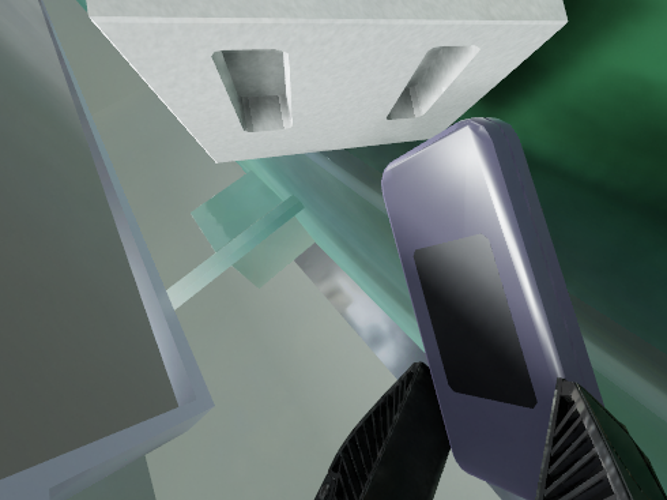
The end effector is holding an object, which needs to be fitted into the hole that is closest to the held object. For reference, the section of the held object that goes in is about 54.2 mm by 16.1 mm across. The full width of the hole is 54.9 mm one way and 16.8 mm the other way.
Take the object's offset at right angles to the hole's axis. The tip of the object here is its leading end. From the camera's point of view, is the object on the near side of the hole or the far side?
The near side.
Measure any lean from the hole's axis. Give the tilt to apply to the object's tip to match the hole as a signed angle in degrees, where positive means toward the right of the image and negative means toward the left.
+4°
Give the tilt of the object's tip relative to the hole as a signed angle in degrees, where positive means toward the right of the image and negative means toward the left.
-4°
